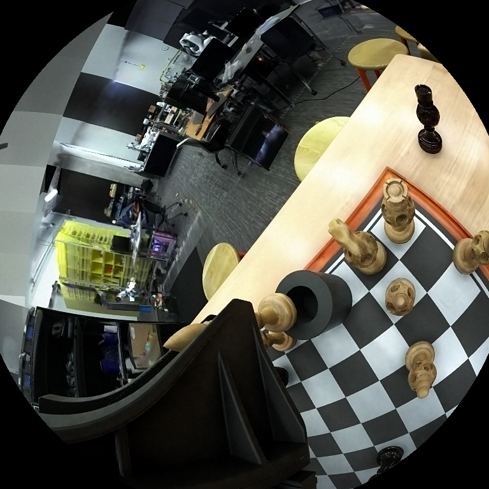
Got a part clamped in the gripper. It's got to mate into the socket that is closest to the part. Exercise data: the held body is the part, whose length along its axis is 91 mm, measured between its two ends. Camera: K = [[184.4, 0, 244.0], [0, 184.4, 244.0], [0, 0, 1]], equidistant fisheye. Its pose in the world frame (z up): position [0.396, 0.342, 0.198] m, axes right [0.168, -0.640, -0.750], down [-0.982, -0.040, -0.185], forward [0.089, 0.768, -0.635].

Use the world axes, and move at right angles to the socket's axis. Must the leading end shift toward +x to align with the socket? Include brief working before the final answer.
Move toward the bottom of the picture ≈ -2.7 mm, along [-0.93, -0.37, 0.00]
Move further from the camera ≈ -10.2 mm, along [-0.37, 0.93, 0.00]
x: -2.7 × -0.93 + -10.2 × -0.37 = 6.3 mm
Final answer: yes
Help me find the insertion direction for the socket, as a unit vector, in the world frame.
[0.00, 0.00, -1.00]
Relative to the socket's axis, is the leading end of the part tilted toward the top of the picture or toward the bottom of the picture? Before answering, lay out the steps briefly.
Leading end at (279, 311)
50 mm back along its center line: (230, 330)
If it were straight, that would be at (225, 317)
The difference has a component of 13.3 px toward the bottom of the picture
At about 1.71 px/mm, that's 13.3 / 1.71 = 7.8 mm
Its back end leans asin(7.8 / 50) = 9° that way, so its leading end points toward the top of the picture
Final answer: up
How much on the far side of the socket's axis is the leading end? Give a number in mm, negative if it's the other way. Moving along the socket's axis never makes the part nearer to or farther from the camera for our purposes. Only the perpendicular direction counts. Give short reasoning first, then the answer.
Leading end at (279, 311), socket at (299, 305)
Gap along the axis ≈ 13.3 mm
Pushed straight in, it lands at (289, 310)
Its miss has a component of 10.6 px further from the camera
Scale that way ≈ 1.04 px/mm
Offset = 10.6 / 1.04 = 10.2 mm
Final answer: 10.2
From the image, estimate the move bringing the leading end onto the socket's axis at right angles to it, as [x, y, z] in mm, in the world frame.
[6.3, -8.5, 0.0]
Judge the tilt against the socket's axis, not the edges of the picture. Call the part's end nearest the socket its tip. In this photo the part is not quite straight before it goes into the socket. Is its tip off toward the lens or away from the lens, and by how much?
Away from the lens, 3°
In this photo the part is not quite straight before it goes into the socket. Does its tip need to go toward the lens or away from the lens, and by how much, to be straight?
Toward the lens, 3°
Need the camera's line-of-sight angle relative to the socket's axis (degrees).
32°
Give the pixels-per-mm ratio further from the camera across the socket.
1.1
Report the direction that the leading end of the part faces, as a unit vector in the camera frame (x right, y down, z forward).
[0.69, 0.06, 0.72]
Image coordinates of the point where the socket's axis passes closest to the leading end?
(290, 306)
